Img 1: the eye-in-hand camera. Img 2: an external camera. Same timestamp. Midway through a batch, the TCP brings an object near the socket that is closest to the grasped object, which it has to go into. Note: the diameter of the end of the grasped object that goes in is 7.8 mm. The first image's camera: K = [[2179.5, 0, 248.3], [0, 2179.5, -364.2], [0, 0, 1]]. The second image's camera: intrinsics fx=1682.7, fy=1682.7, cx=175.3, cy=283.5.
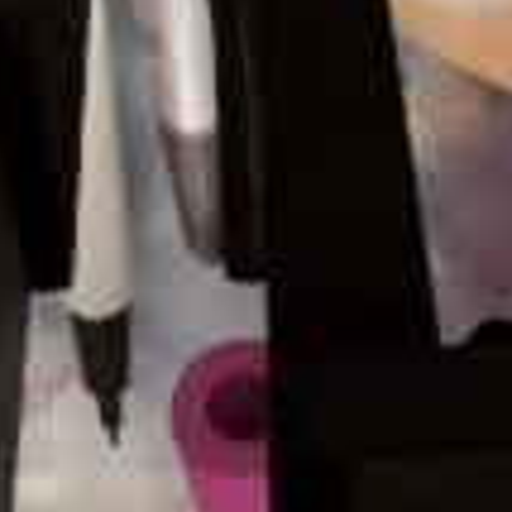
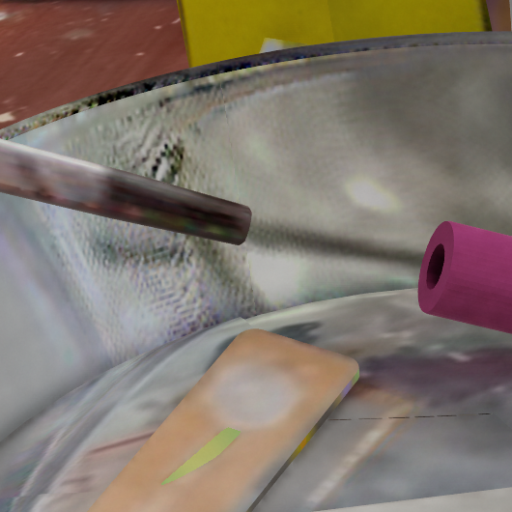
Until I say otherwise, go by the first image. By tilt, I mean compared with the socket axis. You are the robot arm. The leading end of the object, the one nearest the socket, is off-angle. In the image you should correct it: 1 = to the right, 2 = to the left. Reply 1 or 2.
1

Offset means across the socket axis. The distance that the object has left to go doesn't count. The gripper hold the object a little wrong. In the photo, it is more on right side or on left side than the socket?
Right side

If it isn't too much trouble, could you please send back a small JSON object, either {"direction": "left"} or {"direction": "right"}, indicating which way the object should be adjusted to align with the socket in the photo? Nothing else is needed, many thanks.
{"direction": "left"}

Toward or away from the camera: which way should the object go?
Toward the camera

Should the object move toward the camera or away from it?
toward

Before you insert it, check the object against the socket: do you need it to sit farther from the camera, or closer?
Closer
